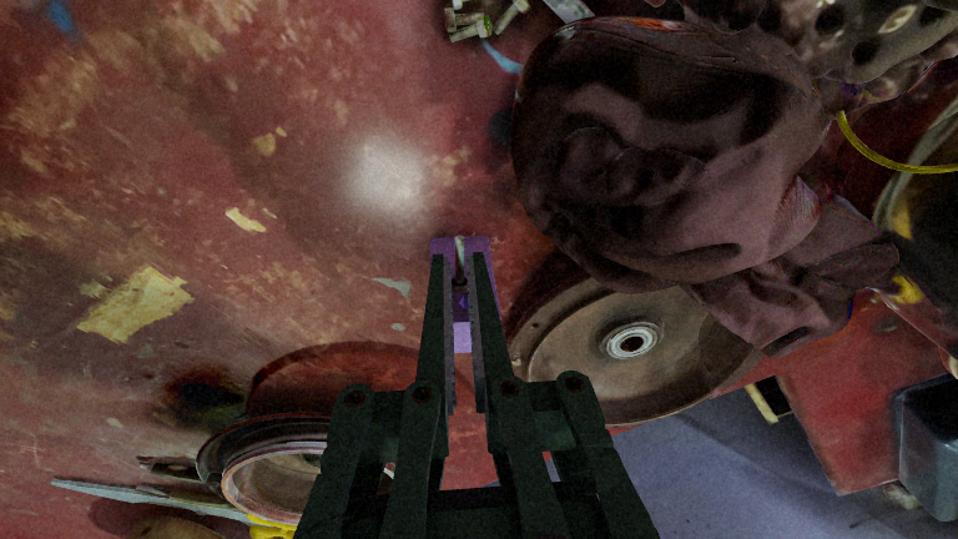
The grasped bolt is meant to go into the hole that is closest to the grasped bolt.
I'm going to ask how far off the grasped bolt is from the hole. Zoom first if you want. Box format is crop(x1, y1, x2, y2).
crop(390, 200, 550, 360)
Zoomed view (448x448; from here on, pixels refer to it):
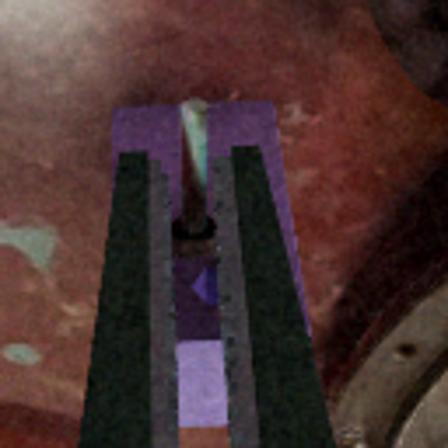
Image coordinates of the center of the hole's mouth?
(220, 285)
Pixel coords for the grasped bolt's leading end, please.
(193, 246)
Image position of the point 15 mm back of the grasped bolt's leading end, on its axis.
(191, 169)
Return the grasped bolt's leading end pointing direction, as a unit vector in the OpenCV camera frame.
[0.00, 0.84, 0.55]
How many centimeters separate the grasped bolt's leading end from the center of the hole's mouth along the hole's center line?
1.51 cm
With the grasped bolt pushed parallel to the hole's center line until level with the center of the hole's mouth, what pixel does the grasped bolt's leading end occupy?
(195, 309)
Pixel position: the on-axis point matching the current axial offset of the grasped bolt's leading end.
(220, 222)
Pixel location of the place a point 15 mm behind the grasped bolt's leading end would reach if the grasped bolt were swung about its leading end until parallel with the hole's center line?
(191, 176)
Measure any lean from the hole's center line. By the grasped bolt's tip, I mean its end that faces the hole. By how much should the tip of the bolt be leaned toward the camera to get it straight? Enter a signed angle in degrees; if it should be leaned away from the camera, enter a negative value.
-7°
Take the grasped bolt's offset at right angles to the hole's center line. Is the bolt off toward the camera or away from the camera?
toward the camera
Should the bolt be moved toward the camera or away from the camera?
away from the camera
